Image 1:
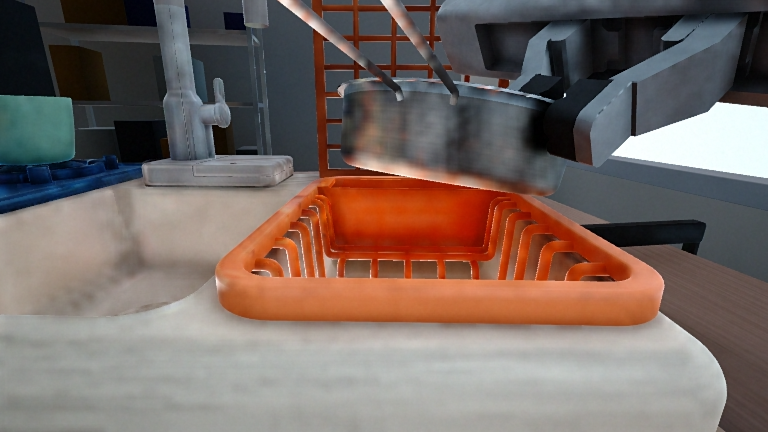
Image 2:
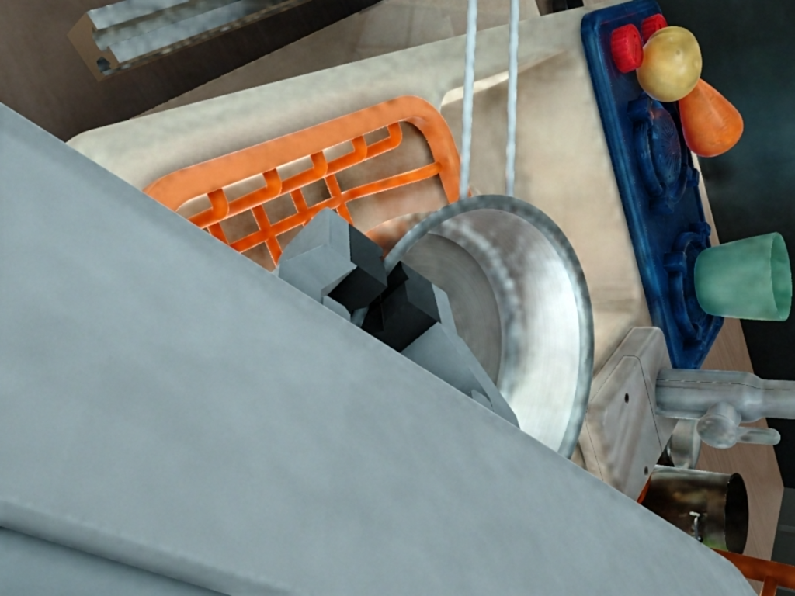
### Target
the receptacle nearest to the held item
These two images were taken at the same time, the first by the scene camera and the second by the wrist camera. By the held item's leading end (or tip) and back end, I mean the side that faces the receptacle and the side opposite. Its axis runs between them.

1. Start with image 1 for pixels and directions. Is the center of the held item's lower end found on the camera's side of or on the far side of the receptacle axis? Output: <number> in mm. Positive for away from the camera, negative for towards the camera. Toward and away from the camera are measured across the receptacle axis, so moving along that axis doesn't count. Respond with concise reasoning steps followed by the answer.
Image 1: leading end at (442, 179), receptacle at (416, 206)
Image 2: leading end at (413, 366), receptacle at (408, 369)
Let g be the gap along the axis, d the offset away from image 1's camera, and s the offset to the right in image 1
s ≈ 11.1 mm
In image 1 it looks 11.9 mm out along the axis: 0.97 g + 0.25 d - 0.01 s = 11.9
In image 2 it looks -0.9 mm across the axis (down is positive): 0.9 d + 0.43 s = -0.9
Solving: g = 14.0 mm, d = -6.3 mm
Final answer: -6.3

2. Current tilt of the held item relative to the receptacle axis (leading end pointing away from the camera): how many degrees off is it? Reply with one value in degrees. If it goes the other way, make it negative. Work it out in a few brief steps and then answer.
If it were straight, the held item would be seen about 80° from end-on
It's seen about 88° from end-on
Its back end leans 88 - 80 = 8° away from the camera, so its leading end points towards the camera
Final answer: -8
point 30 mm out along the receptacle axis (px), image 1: (418, 139)
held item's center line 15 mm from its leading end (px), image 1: (449, 143)
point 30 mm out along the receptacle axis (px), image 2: (484, 372)
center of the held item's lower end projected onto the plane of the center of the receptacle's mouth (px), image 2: (380, 365)
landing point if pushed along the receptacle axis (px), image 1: (441, 210)

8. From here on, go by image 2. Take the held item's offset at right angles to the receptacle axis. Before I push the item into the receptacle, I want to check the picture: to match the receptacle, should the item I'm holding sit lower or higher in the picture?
lower
